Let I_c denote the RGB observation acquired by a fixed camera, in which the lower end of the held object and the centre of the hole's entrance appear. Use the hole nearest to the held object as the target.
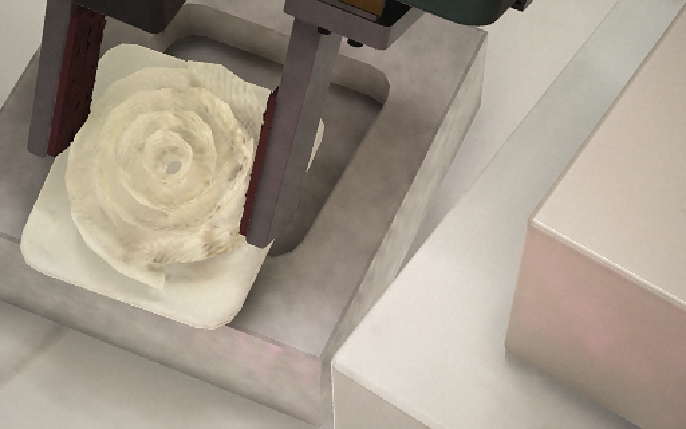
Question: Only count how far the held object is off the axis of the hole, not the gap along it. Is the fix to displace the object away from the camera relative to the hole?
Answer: Yes

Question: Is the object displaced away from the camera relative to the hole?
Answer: No

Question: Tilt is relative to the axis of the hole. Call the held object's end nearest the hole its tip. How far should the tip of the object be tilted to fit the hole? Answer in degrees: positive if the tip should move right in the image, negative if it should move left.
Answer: -10.3°

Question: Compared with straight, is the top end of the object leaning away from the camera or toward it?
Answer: Toward

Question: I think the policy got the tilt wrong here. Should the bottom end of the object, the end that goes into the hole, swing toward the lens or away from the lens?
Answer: toward

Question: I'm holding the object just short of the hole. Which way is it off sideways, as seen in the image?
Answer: Left.
